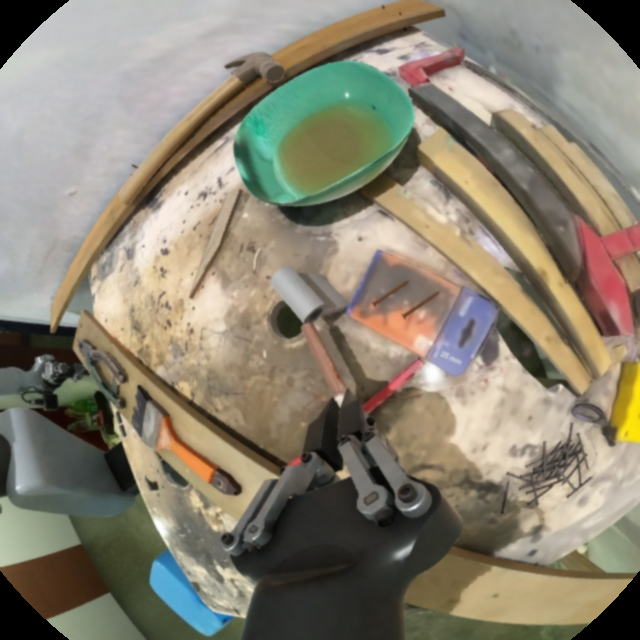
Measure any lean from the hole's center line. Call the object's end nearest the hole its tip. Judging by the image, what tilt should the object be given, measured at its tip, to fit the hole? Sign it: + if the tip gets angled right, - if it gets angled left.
-13°
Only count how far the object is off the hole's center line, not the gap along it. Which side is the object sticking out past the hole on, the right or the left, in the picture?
left
